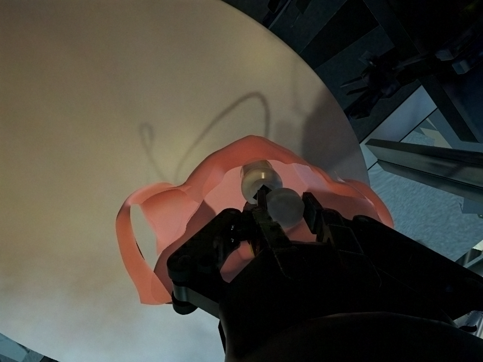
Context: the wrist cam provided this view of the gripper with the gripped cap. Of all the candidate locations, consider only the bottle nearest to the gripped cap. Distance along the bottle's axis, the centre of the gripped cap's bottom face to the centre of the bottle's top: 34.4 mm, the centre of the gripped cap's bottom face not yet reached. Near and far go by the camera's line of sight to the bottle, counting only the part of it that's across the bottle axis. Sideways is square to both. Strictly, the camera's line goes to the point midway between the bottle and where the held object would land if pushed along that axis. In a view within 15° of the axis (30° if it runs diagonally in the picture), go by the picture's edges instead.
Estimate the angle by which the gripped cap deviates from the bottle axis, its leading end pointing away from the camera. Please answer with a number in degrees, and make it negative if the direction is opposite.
-5
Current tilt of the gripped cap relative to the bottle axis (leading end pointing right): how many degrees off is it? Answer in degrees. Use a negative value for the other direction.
3
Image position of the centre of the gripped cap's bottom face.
(281, 205)
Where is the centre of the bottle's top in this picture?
(264, 195)
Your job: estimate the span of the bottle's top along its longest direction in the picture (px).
26 px
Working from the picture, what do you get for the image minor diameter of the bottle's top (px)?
23 px
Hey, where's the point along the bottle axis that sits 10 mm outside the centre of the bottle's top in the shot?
(266, 199)
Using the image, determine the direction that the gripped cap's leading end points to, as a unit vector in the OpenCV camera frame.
[0.00, -0.43, 0.90]
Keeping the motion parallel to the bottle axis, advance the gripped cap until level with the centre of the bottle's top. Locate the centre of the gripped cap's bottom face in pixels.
(274, 191)
